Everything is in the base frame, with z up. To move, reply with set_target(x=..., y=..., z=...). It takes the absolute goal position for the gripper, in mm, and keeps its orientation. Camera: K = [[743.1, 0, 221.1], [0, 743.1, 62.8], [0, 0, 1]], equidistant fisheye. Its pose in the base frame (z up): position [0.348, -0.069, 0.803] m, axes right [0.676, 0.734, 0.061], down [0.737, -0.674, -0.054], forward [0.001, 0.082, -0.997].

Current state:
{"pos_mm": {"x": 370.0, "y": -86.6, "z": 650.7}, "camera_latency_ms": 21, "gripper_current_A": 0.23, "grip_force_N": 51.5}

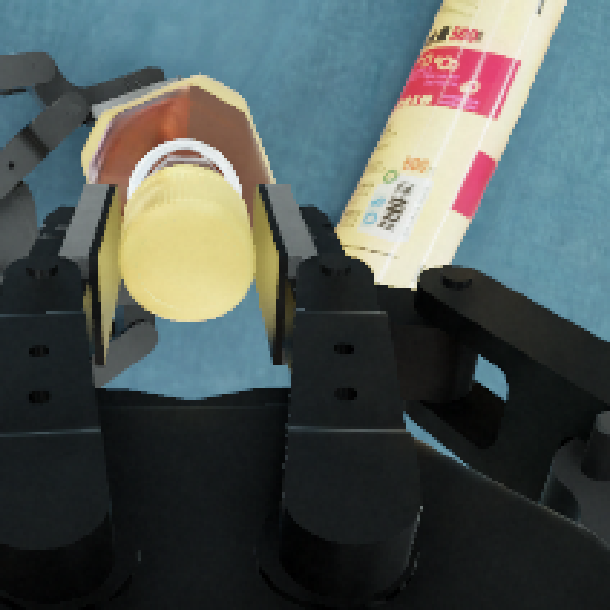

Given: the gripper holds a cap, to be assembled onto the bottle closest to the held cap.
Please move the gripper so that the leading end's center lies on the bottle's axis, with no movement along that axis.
set_target(x=368.0, y=-85.2, z=650.7)
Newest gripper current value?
0.23 A
